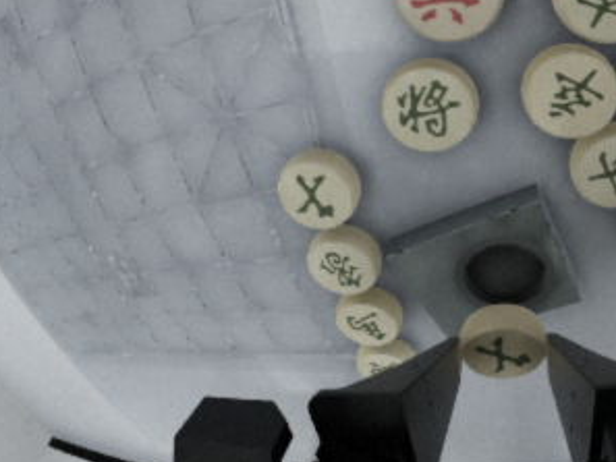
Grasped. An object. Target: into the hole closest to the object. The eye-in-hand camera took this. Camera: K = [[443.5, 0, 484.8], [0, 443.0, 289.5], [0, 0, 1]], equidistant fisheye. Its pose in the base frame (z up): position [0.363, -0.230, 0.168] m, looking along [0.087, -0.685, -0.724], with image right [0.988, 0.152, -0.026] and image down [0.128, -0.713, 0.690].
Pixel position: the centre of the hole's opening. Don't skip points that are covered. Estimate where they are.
(505, 277)
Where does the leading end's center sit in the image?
(503, 331)
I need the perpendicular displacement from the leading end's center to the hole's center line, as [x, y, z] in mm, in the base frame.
[0.0, 5.3, 0.0]
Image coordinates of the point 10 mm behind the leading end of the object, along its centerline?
(503, 349)
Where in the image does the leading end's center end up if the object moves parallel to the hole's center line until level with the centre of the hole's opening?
(503, 285)
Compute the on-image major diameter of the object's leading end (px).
82 px
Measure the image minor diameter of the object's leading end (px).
53 px
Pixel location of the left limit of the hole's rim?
(463, 277)
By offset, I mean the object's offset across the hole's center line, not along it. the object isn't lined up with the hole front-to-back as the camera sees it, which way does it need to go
forward, toward the camera
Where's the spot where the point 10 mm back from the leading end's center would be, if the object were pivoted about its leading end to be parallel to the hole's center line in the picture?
(503, 349)
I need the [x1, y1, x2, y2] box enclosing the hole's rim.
[463, 244, 546, 306]
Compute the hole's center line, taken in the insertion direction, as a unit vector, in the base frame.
[0.00, 0.00, -1.00]
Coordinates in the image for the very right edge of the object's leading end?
(544, 330)
